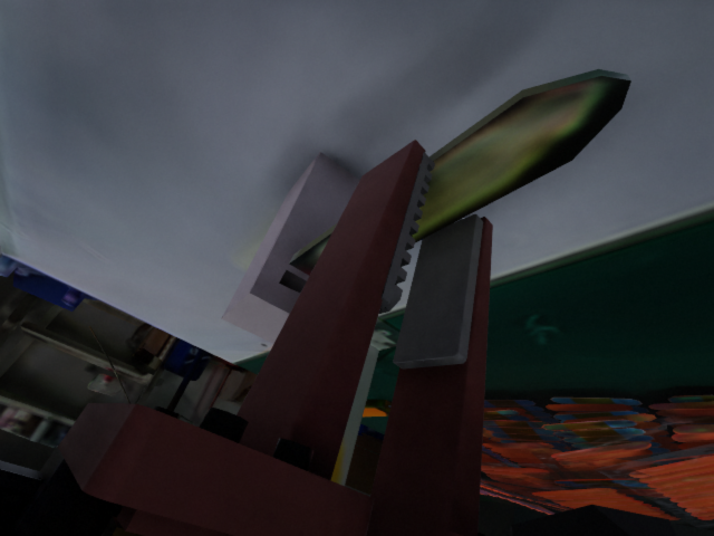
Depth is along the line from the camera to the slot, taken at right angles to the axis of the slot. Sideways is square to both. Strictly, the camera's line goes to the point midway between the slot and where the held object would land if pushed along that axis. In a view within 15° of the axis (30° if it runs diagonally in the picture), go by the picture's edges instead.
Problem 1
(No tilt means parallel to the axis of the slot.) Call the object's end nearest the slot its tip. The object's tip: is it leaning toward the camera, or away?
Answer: toward
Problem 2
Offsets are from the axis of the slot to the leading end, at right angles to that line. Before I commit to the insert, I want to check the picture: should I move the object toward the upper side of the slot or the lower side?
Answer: Move it toward the lower side in the picture.
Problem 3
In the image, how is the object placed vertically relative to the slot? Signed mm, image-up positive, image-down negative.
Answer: +3.6 mm
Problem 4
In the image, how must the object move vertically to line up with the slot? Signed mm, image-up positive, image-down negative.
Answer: -3.6 mm
